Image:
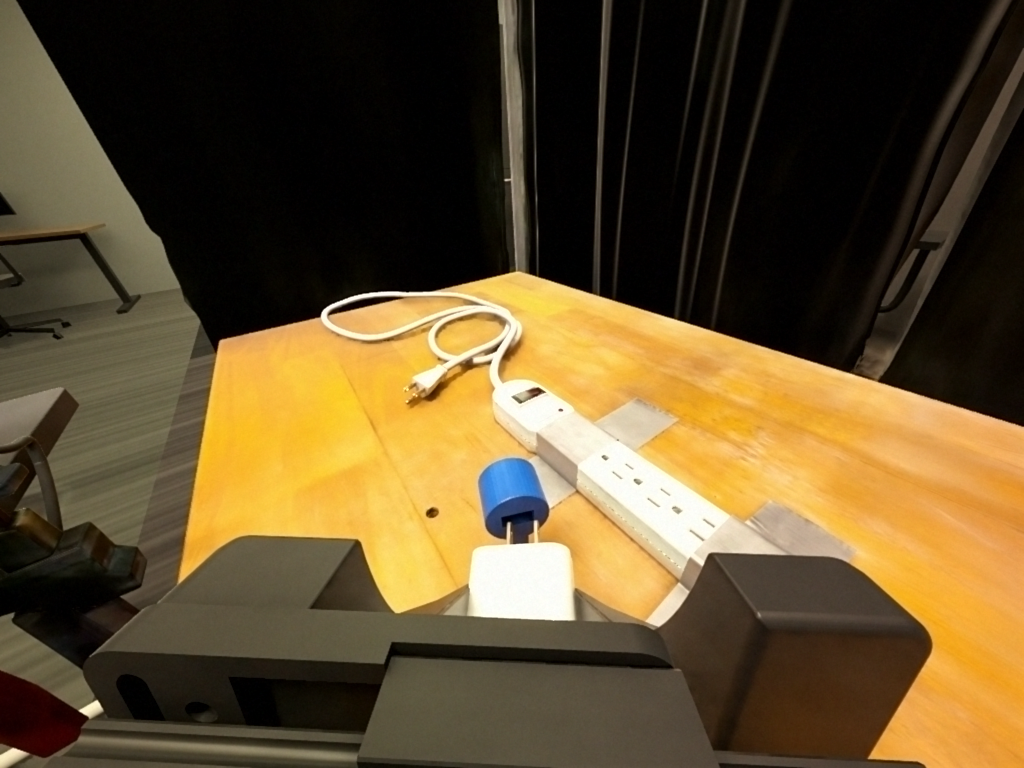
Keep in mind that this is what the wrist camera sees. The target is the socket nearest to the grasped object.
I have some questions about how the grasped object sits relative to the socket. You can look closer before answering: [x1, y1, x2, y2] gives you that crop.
[480, 490, 650, 660]
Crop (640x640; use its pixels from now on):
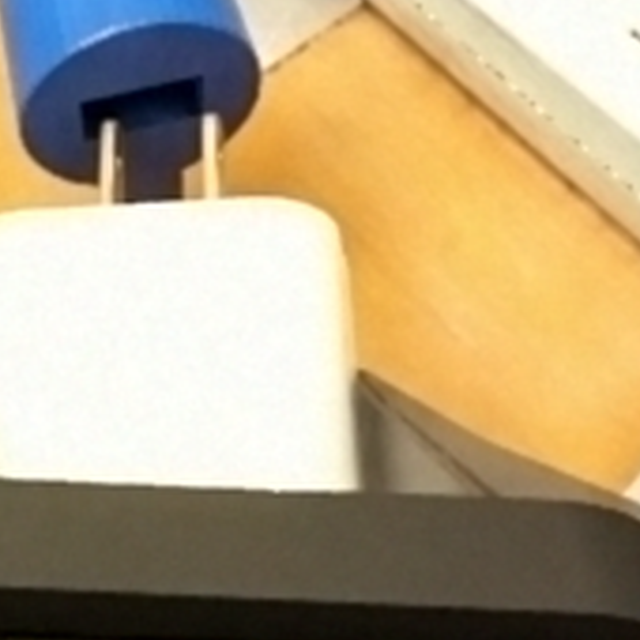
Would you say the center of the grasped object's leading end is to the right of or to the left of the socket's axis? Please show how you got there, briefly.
Leading end at (163,122), socket at (143,108)
Gap along the axis ≈ 2.3 mm
Pushed straight in, it lands at (159,107)
Its miss has a component of 16.1 px to the right
Scale that way ≈ 7.89 px/mm
Offset = 16.1 / 7.89 = 2.0 mm
=> Right
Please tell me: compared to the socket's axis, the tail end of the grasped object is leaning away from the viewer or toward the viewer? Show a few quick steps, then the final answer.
If it were straight, the grasped object would be seen about 56° from end-on
It's seen about 64° from end-on
Its tail end leans 64 - 56 = 8° away from the viewer, so its leading end points toward the viewer
=> Away
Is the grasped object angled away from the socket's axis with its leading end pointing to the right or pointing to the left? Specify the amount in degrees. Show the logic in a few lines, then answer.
Leading end at (163,122)
30 mm back along its center line: (159,391)
If it were straight, that would be at (233,364)
The difference has a component of 78.8 px to the left
At about 9.4 px/mm, that's 78.8 / 9.4 = 8.4 mm
Its tail end leans asin(8.4 / 30) = 16° that way, so its leading end points to the right
=> Right, 16 degrees
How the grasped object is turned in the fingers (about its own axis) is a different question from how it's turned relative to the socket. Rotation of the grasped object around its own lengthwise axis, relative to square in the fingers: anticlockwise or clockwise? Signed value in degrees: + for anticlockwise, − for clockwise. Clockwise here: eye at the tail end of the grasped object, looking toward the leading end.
13
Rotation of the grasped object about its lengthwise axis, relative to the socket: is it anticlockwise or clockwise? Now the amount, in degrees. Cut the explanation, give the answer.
Anticlockwise, 11 degrees
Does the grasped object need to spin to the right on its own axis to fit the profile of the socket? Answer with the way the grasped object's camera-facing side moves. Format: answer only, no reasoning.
Yes
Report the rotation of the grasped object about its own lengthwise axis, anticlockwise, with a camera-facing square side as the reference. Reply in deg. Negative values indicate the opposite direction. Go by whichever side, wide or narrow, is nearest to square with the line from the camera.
12
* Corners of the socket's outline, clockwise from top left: (79,102), (203,74), (204,114), (83,142)
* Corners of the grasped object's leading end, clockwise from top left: (103,114), (215,106), (223,130), (114,137)
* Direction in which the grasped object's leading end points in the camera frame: [0.04, -0.66, 0.75]
